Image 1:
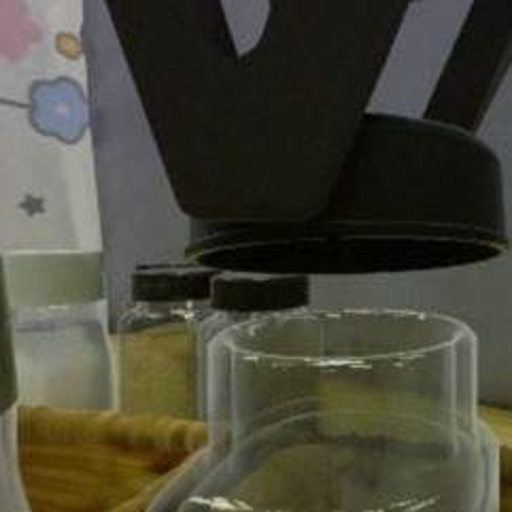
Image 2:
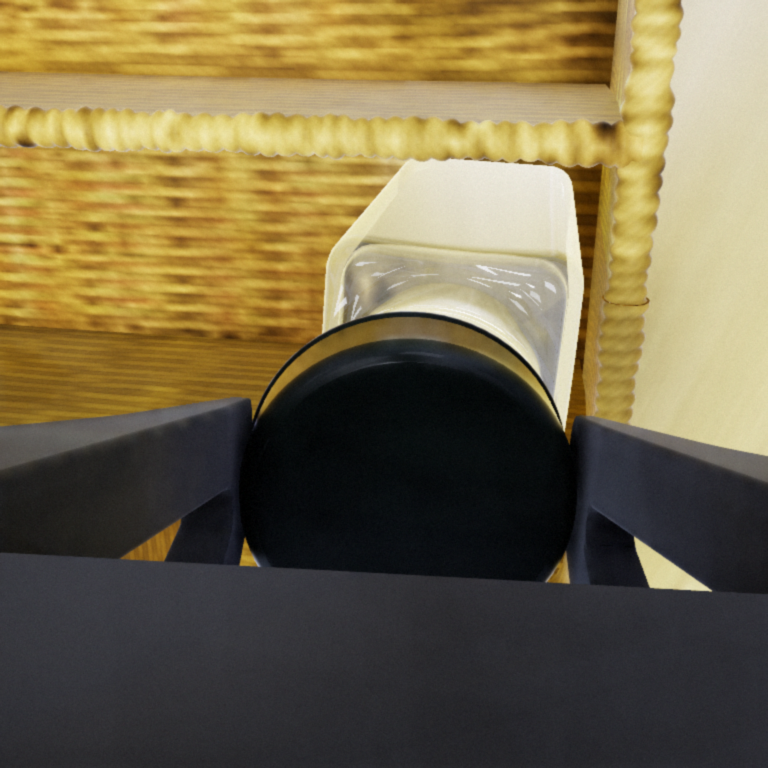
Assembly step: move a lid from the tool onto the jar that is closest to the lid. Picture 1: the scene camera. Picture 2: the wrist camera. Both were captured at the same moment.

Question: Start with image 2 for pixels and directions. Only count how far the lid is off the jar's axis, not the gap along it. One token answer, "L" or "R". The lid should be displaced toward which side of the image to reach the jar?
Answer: R
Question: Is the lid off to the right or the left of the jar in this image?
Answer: The left
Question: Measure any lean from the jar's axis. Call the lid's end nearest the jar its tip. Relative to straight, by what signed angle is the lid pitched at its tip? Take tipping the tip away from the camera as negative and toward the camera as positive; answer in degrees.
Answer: -6.0°
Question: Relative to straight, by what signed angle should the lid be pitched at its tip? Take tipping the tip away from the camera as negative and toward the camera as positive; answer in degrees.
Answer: +6.0°
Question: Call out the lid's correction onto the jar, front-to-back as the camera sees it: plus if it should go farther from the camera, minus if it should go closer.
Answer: -2.3 mm
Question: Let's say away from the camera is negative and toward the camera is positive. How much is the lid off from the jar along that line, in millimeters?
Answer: -2.3 mm
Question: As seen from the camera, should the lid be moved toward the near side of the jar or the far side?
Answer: near
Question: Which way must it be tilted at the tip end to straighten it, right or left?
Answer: right
